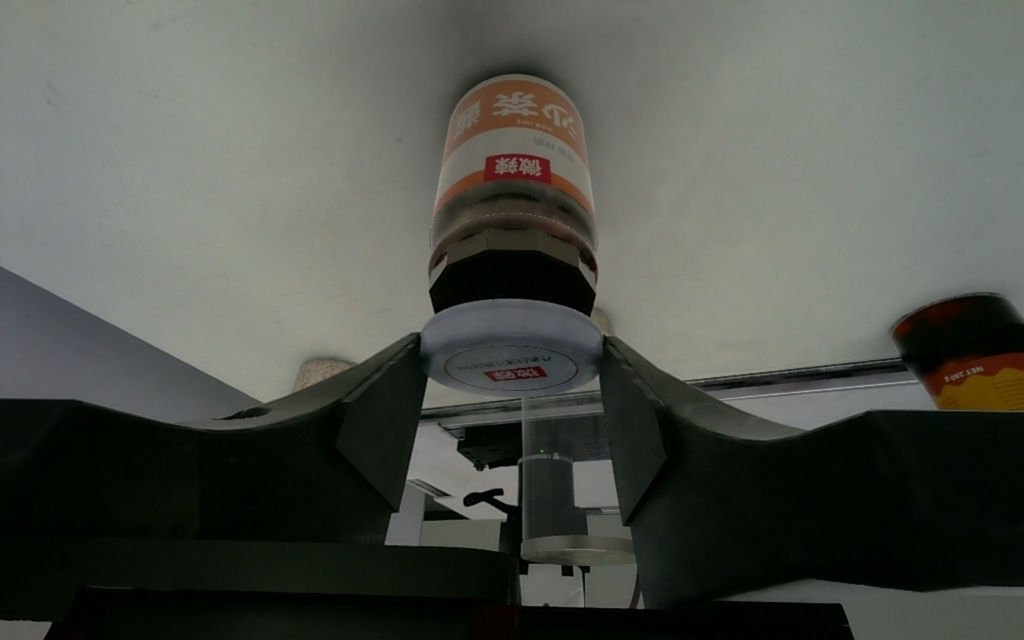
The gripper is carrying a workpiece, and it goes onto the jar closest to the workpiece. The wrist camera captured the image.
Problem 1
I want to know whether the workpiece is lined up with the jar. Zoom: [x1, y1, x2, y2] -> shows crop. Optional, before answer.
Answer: [370, 170, 660, 460]
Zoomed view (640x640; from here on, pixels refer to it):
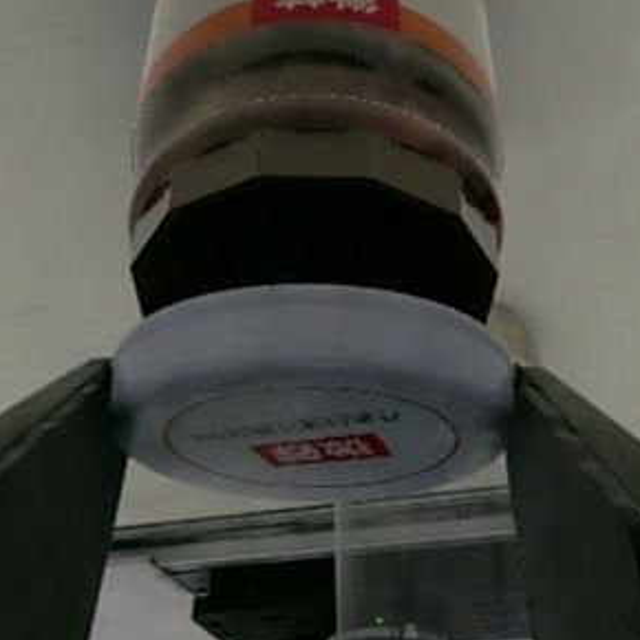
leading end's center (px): (312, 379)
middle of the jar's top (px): (313, 300)
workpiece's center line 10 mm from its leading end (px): (311, 438)
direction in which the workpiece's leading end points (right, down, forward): [0.01, -0.90, 0.44]
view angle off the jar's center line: 54°
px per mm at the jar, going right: 6.6
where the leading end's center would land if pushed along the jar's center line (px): (313, 342)
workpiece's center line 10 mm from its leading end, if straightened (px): (311, 435)
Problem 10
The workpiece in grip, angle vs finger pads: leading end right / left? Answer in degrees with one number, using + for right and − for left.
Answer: 0
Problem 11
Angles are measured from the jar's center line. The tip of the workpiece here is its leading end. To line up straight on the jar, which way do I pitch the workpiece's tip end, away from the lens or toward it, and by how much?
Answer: Away from the lens, 8°
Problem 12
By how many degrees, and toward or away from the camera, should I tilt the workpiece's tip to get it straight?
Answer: 8 degrees, away from the camera.
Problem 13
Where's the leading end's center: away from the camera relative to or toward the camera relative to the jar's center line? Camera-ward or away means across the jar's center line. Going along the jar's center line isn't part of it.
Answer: away
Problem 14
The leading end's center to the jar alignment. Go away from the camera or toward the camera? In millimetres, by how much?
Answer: toward, 11.6 mm
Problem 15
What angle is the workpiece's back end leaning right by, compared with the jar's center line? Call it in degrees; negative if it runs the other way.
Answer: 1
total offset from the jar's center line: 11.6 mm
